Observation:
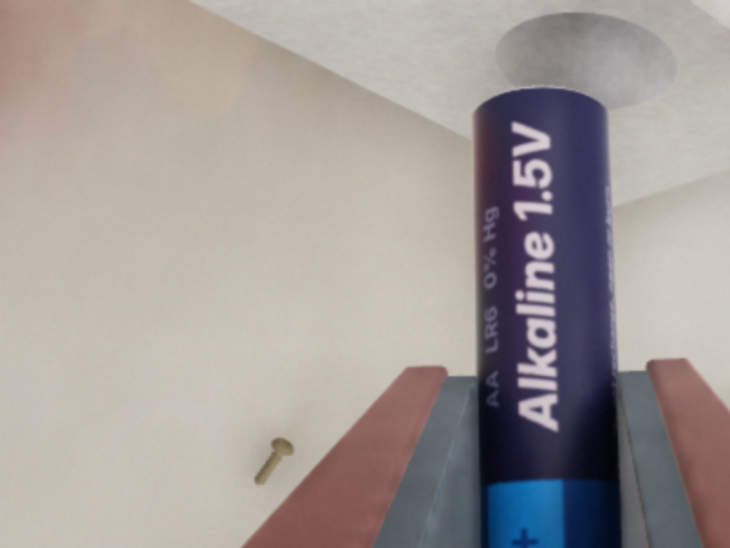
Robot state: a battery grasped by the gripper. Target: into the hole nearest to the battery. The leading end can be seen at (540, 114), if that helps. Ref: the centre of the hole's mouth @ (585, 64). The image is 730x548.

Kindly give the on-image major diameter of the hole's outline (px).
182
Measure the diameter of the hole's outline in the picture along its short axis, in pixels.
96
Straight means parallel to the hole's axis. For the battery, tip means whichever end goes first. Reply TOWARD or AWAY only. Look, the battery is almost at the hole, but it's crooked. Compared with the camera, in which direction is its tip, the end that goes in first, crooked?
TOWARD
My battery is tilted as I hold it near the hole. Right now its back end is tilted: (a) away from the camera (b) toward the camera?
a
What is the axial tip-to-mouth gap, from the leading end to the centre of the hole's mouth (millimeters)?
5.6
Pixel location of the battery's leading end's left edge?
(471, 115)
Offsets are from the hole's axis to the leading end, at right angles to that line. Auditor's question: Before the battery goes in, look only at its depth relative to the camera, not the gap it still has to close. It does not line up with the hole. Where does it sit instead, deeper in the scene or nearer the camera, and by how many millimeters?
Deeper in the scene, 0.9 mm
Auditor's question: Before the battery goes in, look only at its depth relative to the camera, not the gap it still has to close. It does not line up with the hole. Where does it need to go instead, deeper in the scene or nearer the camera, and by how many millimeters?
Nearer the camera, 0.9 mm
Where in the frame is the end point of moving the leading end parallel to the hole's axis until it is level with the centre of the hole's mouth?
(544, 65)
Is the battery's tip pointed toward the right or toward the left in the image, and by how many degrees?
Toward the left, 7°
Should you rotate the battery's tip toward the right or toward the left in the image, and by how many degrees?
Toward the right, 7°
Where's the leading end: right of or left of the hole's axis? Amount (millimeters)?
4.2 mm left
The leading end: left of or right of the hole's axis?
Left
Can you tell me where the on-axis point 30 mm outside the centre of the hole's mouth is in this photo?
(561, 345)
